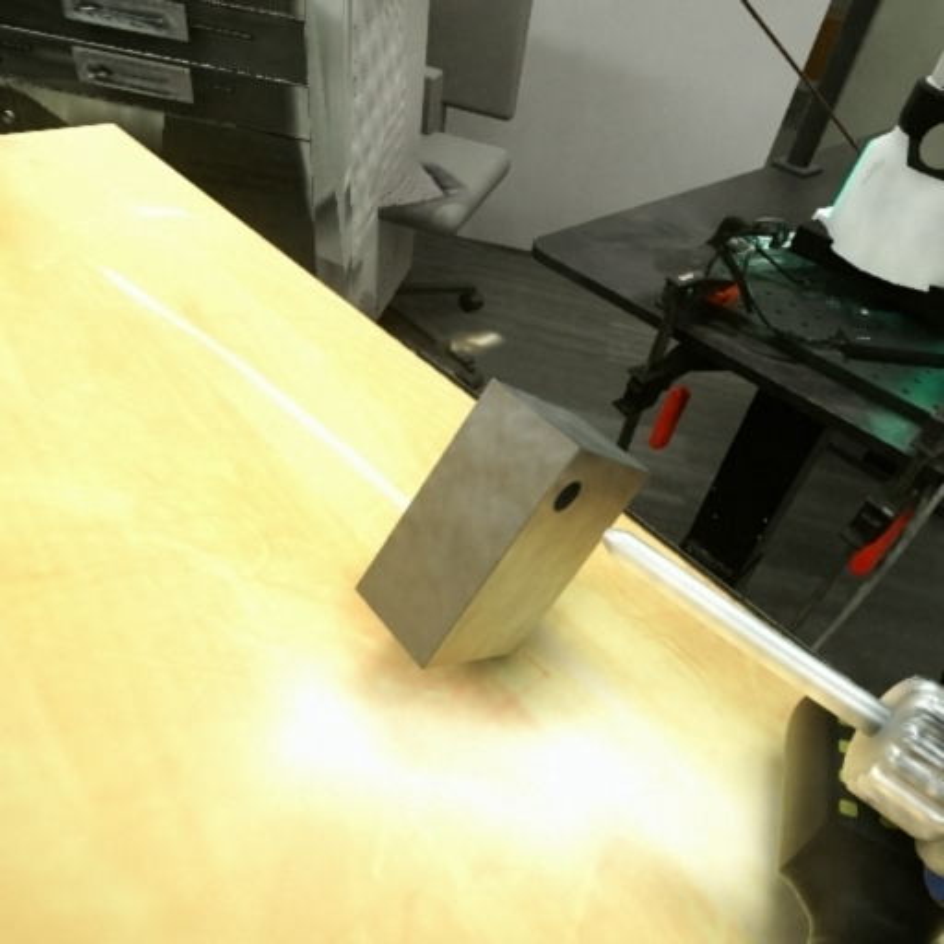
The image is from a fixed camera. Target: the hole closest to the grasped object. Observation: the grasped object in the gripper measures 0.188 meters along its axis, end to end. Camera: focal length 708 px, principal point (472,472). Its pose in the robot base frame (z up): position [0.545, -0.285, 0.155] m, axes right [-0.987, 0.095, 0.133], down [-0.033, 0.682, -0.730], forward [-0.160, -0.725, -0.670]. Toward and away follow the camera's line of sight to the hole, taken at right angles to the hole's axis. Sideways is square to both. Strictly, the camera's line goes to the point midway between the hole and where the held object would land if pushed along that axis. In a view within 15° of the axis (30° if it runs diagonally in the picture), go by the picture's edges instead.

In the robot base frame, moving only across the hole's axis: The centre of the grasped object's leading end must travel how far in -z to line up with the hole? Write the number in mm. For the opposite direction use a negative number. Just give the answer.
-2.8
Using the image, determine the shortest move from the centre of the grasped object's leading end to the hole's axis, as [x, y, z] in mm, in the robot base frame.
[1.3, 0.9, 2.8]
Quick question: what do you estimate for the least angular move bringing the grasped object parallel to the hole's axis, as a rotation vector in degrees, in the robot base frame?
[3, 2, -10]
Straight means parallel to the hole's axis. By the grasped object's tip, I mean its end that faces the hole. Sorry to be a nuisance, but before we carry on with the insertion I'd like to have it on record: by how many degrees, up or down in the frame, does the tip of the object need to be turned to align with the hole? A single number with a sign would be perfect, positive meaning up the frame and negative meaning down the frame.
+5°
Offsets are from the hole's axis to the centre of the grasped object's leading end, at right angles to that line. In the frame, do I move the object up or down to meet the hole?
up
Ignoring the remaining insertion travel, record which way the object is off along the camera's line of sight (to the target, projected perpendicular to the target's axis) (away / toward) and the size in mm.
Away, 3.1 mm
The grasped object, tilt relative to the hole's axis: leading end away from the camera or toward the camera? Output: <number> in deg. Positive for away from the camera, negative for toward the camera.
-10
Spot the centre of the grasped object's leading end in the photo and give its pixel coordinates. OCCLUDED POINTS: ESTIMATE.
(605,533)
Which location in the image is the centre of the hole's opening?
(567,496)
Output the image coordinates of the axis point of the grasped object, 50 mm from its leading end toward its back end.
(838,699)
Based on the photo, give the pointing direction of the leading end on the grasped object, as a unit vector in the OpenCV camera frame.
[-0.75, -0.55, 0.36]
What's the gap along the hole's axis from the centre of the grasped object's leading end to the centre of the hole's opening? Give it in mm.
10.0 mm
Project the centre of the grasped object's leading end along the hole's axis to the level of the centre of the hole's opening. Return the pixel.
(569,503)
